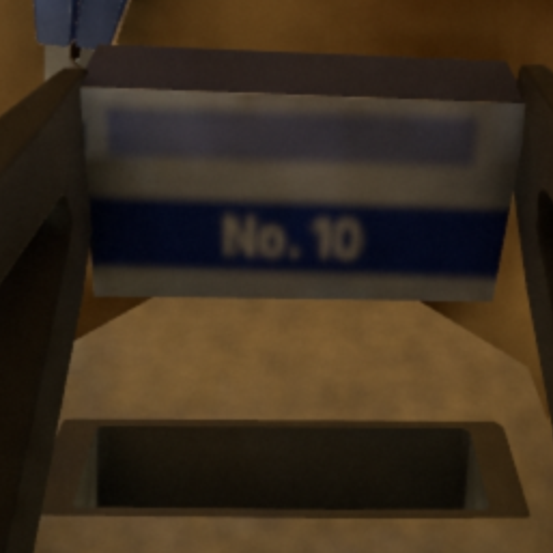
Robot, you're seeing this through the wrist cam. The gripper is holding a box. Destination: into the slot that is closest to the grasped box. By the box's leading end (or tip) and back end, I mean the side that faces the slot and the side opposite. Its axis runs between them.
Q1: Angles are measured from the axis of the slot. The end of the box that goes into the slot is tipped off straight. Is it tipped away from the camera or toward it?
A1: away

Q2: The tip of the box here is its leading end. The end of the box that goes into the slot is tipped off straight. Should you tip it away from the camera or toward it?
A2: toward

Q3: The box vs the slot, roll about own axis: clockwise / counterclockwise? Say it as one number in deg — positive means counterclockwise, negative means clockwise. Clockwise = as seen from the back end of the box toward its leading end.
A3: 0

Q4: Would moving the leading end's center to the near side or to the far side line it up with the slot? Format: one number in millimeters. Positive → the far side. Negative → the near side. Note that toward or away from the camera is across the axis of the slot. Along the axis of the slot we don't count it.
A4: -3.1

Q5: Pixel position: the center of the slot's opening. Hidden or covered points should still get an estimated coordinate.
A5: [284, 465]

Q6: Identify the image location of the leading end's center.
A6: [296, 269]

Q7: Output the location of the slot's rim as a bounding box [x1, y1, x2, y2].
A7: [70, 425, 490, 509]

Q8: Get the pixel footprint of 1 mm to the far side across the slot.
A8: 5.7

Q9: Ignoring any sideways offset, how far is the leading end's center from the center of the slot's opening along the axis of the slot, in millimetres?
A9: 26.3 mm

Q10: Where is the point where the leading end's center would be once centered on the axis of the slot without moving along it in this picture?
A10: [292, 282]

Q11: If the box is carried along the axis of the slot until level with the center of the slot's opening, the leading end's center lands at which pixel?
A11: [288, 448]
